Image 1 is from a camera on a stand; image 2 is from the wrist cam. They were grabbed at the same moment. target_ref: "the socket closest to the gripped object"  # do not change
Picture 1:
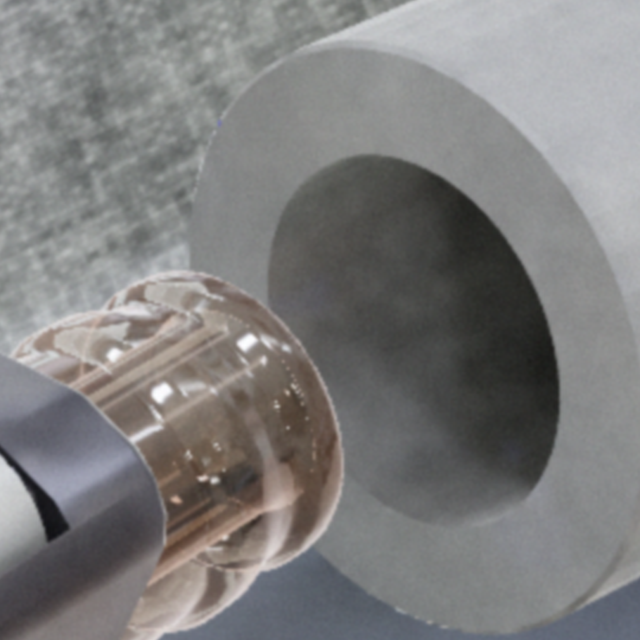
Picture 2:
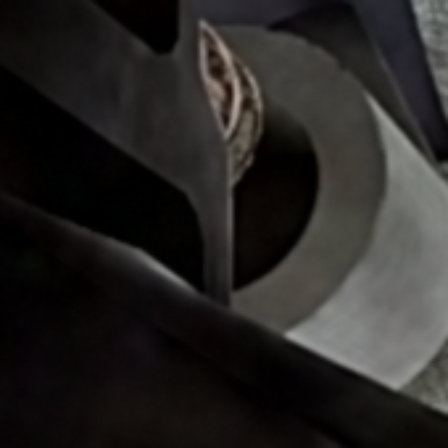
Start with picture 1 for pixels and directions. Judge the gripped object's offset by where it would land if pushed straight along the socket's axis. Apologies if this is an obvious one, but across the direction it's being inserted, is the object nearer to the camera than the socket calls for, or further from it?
further
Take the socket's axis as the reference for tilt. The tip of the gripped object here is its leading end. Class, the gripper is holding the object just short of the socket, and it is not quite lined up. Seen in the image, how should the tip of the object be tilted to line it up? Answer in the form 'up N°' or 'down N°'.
down 4.8°
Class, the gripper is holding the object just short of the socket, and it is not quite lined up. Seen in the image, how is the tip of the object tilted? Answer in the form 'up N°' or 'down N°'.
up 4.8°
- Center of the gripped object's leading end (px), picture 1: [234, 407]
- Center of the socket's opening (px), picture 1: [411, 342]
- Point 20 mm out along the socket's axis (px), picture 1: [245, 420]
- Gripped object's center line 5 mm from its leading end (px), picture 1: [194, 432]
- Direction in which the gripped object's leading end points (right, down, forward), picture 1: [0.66, -0.40, 0.64]
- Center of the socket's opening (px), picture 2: [208, 189]
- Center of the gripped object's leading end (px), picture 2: [176, 135]
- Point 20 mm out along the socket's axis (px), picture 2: [155, 149]
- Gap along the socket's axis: 17.8 mm
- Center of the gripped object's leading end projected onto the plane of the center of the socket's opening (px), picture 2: [222, 171]
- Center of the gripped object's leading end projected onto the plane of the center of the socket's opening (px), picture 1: [382, 338]
